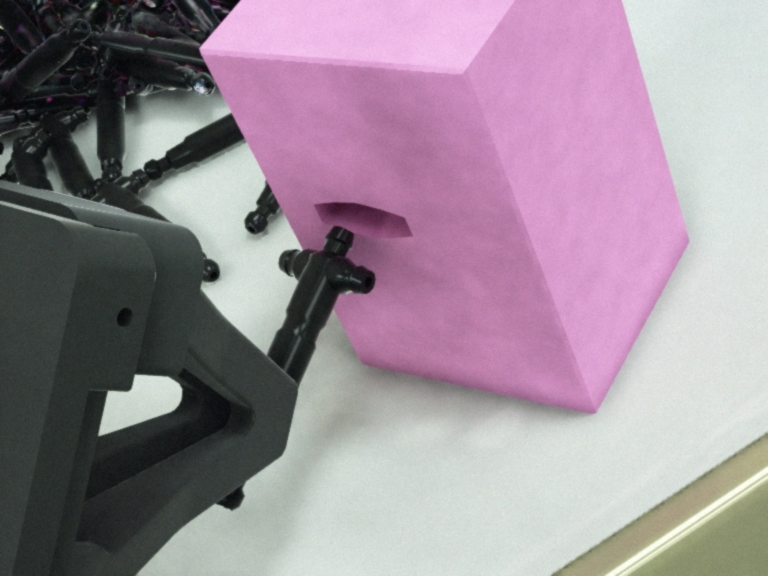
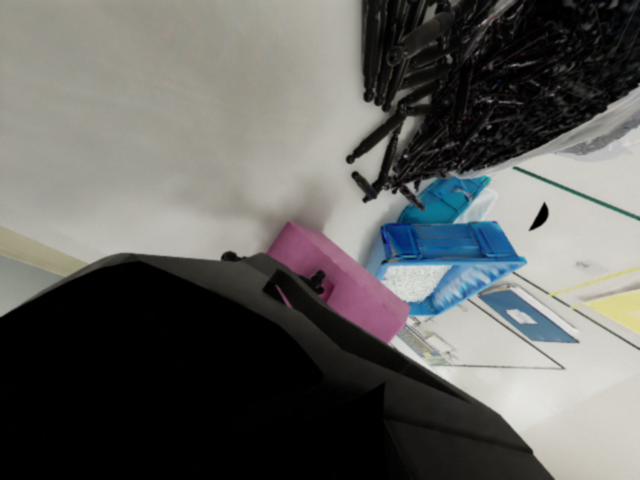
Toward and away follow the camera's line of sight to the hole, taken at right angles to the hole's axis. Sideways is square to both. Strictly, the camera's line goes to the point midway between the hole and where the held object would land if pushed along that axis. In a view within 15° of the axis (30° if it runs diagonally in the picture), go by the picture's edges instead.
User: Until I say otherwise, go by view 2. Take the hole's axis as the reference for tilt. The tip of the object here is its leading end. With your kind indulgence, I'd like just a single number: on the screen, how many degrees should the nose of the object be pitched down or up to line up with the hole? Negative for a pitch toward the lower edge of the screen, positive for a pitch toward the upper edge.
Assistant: +19°
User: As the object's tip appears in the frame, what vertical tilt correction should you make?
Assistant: Tip tilted up
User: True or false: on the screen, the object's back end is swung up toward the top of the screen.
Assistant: True
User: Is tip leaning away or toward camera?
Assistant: toward
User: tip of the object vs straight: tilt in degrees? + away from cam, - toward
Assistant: -9°
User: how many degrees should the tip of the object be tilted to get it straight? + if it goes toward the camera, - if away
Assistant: -9°
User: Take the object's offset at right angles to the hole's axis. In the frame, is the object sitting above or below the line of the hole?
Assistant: Above
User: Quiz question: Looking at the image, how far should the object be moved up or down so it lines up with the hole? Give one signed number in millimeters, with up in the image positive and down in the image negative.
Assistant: -4 mm
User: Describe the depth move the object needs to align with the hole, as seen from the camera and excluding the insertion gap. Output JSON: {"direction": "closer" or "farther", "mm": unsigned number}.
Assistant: {"direction": "farther", "mm": 2}
